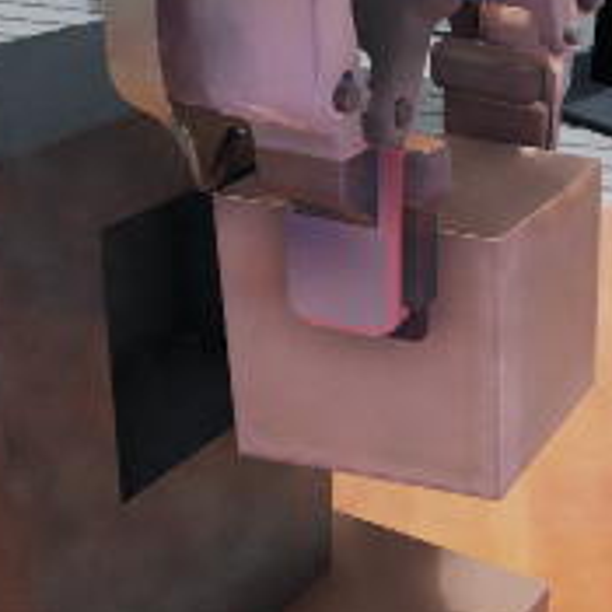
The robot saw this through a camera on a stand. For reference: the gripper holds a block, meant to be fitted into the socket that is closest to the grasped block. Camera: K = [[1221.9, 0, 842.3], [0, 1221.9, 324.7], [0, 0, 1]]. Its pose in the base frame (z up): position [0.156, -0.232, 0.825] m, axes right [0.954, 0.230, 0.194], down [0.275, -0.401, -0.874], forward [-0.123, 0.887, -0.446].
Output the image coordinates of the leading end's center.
(304, 279)
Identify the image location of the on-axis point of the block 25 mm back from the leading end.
(410, 296)
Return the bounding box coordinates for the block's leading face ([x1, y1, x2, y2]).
[210, 121, 375, 454]
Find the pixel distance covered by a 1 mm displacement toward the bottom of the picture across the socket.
4.8
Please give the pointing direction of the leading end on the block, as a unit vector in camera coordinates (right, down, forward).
[-0.98, -0.16, 0.10]
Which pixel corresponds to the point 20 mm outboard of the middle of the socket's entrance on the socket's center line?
(304, 338)
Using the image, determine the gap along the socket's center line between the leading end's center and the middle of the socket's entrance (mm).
6.6
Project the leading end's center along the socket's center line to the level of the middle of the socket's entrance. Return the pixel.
(278, 271)
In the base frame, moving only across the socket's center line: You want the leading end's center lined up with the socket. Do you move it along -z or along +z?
-z
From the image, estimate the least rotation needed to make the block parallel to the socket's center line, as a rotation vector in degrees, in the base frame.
[0, 5, -4]
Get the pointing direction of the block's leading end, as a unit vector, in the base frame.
[-0.99, -0.07, -0.09]
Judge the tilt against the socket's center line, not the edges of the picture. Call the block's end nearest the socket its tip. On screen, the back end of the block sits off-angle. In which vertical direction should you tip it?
Down
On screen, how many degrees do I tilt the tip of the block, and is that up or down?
7°, up
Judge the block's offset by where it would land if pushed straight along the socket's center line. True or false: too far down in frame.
False
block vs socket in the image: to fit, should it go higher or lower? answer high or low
low
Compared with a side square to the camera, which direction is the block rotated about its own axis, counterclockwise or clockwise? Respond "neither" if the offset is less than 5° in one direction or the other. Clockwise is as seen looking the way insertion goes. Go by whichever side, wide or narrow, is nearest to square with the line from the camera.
counterclockwise
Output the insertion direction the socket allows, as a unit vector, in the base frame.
[-1.00, 0.00, 0.00]
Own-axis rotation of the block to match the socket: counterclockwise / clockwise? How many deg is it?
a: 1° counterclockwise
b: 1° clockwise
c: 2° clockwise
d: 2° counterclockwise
d
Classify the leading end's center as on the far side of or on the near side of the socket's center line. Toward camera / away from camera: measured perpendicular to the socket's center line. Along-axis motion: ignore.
far side
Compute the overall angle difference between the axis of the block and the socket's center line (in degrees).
7
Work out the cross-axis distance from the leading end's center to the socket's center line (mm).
19.5
